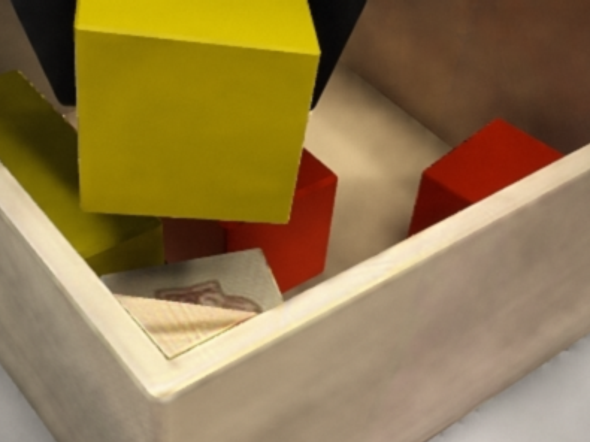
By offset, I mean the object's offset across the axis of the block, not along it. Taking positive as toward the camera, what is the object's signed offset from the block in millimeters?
-9.9 mm
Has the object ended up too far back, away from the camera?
Yes
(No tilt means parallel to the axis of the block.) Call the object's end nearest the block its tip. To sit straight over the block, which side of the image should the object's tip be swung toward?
Right
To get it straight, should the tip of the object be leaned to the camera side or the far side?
Lean it 4° to the far side.
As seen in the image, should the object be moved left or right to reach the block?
Right
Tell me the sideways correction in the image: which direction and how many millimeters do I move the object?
Right, 2.1 mm
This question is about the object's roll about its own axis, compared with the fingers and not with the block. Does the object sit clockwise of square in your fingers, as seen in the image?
Yes
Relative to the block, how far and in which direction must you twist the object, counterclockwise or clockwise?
Twist it 12° counterclockwise.
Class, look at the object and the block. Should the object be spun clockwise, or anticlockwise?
anticlockwise
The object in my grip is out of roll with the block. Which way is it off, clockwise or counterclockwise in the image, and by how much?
Clockwise, by 12°.
